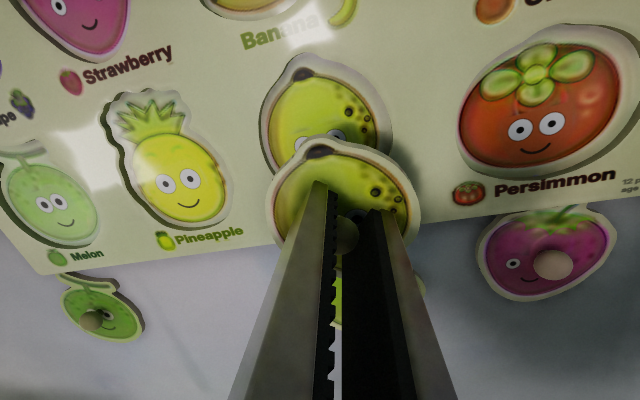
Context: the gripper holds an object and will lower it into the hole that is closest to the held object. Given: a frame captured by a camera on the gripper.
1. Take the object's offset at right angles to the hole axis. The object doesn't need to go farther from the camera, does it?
No, it doesn't.

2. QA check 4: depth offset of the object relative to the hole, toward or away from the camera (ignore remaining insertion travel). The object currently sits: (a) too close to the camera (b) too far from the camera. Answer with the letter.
b

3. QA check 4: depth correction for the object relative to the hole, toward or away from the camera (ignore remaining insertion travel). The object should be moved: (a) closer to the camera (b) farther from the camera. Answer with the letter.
a

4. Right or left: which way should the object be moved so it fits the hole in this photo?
left

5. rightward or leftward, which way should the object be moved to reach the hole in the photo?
leftward

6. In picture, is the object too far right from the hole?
Yes

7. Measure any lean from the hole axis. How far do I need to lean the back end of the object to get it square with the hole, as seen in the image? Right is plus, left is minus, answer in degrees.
-5°

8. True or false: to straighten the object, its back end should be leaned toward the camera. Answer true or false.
true
